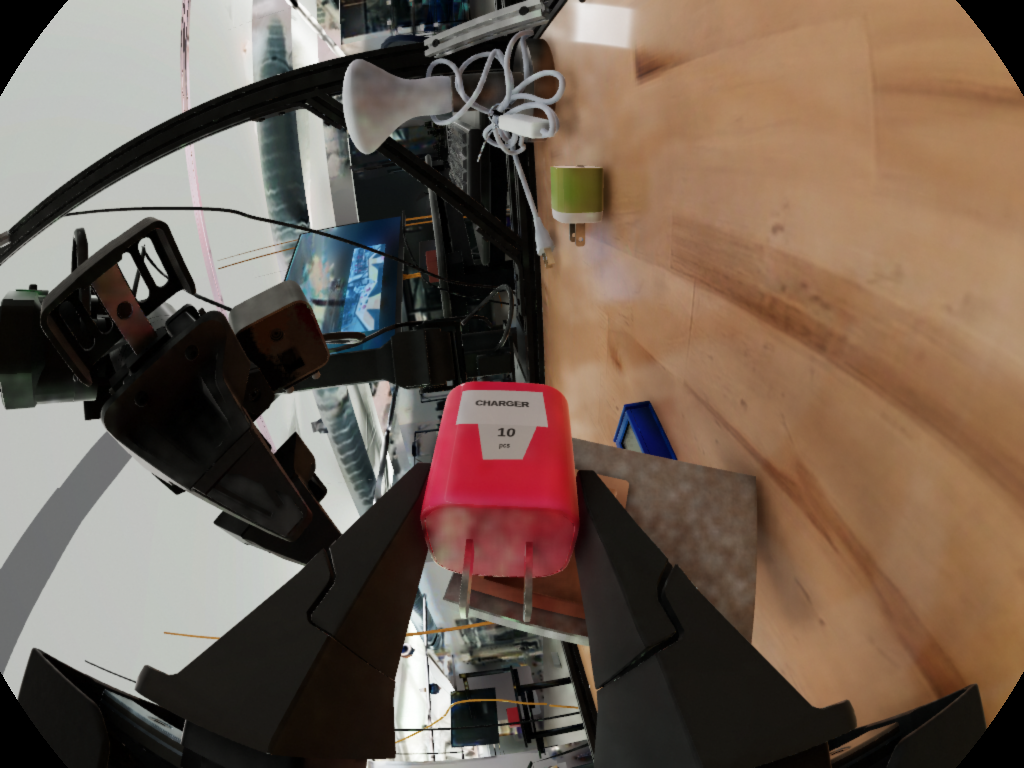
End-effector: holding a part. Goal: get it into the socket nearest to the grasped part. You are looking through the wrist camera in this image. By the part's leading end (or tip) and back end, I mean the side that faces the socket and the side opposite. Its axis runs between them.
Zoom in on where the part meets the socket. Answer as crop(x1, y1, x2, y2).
crop(310, 310, 730, 730)
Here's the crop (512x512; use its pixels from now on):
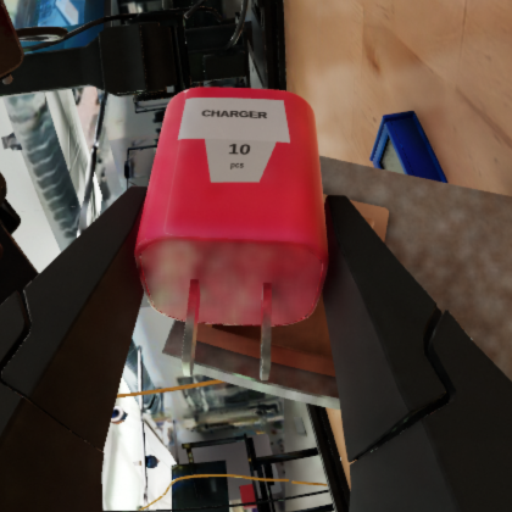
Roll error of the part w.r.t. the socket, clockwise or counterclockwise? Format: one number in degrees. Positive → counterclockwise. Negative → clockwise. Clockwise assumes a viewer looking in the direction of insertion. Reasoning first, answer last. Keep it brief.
Across its leading end, its midline runs from [182, 249] to [290, 253]
Matched to the socket, that would run from [185, 238] to [288, 264]
So it's rolled about 15° counterclockwise
So: 15
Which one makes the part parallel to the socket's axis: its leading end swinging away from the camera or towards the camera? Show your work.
If it were straight, the part would be seen about 22° from end-on
It's seen about 33° from end-on
Its back end leans 33 - 22 = 11° away from the camera, so its leading end points towards the camera
So: away
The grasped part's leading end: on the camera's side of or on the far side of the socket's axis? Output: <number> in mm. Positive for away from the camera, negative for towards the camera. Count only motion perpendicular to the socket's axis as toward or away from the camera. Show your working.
Leading end at [236, 251], socket at [295, 271]
Gap along the axis ≈ 10.0 mm
Pushed straight in, it lands at [237, 266]
Its miss has a component of 0.5 px away from the camera
Scale that way ≈ 3.75 px/mm
Offset = 0.5 / 3.75 = 0.1 mm
So: 0.1
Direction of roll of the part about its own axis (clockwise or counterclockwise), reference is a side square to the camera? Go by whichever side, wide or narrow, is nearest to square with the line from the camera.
clockwise
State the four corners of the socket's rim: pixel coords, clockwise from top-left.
[251, 190], [374, 219], [345, 361], [205, 325]
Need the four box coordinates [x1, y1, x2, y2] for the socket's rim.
[205, 190, 374, 361]
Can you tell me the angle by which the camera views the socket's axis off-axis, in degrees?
20 degrees
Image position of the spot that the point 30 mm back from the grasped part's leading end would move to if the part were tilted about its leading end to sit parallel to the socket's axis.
[231, 188]
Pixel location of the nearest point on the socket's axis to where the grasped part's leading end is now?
[299, 257]
